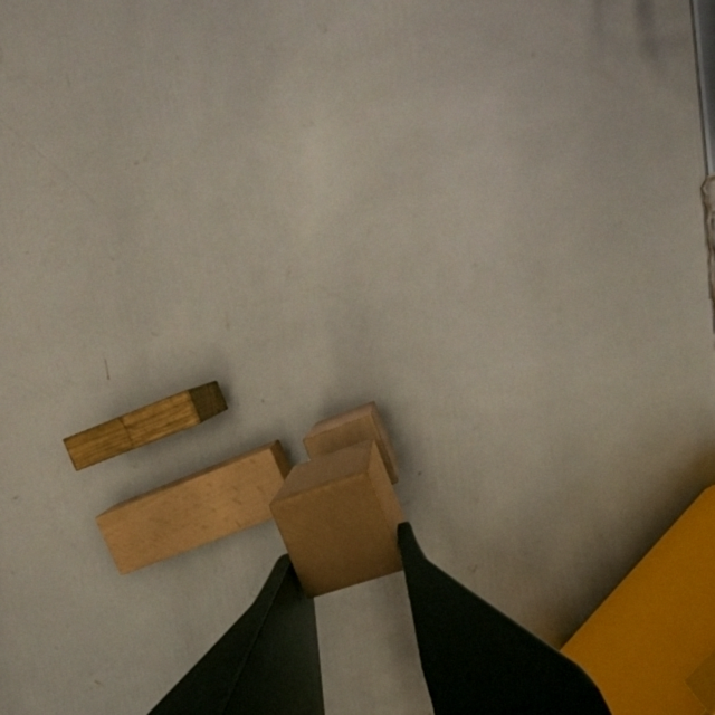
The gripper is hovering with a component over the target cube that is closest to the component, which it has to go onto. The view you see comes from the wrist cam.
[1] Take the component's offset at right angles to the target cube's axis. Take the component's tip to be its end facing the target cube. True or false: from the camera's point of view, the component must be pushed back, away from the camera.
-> False
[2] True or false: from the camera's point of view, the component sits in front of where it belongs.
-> False
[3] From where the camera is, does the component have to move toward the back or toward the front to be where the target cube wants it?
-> front
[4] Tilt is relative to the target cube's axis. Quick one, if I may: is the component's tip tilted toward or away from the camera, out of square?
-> Toward
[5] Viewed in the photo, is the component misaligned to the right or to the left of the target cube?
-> Right
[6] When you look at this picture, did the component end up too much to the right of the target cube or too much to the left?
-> right
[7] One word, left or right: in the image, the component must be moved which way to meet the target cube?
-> left
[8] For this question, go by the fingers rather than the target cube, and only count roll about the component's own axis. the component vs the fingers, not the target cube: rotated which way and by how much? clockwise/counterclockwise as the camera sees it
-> counterclockwise, 3°
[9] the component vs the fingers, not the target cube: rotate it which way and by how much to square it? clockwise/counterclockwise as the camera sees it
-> clockwise, 3°
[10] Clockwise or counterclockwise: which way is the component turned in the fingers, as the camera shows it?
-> counterclockwise
